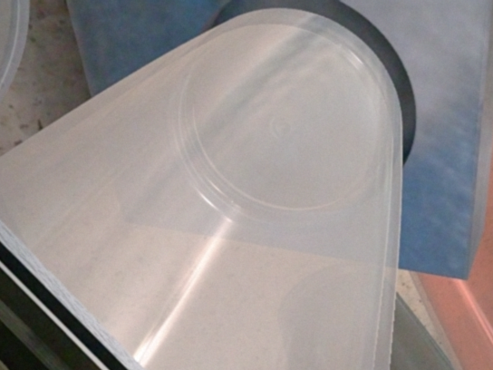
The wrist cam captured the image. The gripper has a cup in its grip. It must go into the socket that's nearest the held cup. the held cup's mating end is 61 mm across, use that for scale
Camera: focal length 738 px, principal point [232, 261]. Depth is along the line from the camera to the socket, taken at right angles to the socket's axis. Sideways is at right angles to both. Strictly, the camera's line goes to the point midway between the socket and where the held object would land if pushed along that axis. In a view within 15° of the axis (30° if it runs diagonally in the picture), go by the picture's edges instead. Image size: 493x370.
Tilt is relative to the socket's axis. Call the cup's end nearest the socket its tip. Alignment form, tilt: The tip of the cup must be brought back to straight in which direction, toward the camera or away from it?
The tip must be brought back 7° toward the camera.

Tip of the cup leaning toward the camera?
No

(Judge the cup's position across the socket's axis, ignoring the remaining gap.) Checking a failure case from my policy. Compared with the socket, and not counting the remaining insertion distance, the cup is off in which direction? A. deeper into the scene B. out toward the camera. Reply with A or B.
A

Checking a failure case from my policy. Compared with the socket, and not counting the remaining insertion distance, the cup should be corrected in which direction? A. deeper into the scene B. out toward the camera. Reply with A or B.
B
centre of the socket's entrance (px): [294, 109]
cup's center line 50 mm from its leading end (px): [225, 224]
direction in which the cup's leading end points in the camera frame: [0.31, -0.56, 0.77]
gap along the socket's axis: 0.0042 m
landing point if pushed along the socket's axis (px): [292, 114]
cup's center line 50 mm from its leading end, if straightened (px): [200, 233]
